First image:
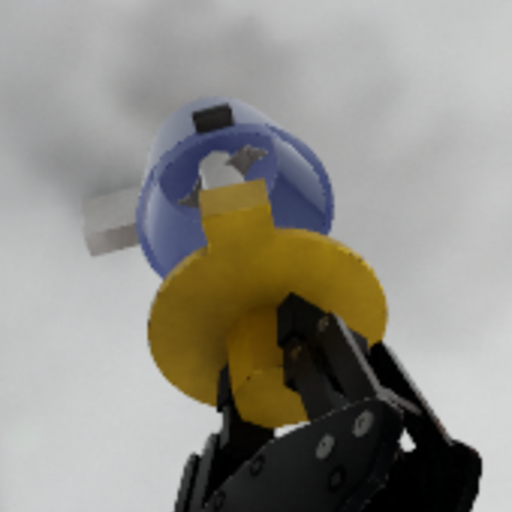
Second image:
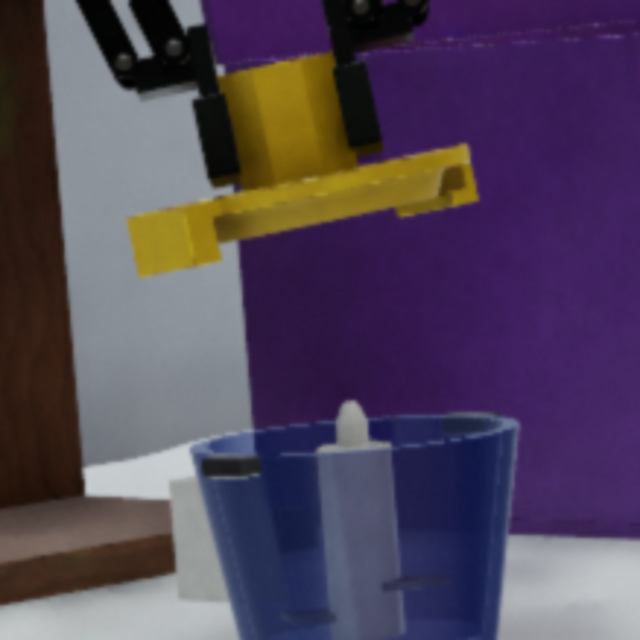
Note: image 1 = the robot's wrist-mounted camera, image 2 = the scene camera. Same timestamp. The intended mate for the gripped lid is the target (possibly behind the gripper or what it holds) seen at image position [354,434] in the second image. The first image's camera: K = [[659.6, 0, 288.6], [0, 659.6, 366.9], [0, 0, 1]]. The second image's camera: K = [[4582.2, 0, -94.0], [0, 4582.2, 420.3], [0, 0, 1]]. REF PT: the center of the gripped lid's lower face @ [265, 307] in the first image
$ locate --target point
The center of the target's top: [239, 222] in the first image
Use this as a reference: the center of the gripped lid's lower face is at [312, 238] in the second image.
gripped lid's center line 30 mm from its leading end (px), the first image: [278, 381]
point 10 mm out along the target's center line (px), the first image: [244, 236]
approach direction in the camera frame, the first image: [-0.24, -0.65, 0.72]
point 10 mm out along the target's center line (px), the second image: [350, 386]
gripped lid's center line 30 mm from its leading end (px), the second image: [282, 94]
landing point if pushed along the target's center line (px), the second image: [328, 438]
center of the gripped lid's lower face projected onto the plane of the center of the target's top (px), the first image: [239, 238]
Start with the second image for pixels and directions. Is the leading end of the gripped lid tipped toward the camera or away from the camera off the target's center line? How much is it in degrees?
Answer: toward, 2 degrees
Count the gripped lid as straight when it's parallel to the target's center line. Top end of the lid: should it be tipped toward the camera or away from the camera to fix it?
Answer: toward
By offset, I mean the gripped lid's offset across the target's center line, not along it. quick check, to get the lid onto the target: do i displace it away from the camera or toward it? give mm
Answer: away from the camera, 4 mm
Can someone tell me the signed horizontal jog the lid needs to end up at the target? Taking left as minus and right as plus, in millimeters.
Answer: +5 mm
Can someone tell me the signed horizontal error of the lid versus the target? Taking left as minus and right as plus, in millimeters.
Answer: -5 mm
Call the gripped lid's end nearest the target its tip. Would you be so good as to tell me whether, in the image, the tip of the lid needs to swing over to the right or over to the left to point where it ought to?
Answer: It needs to swing 7° over to the left.
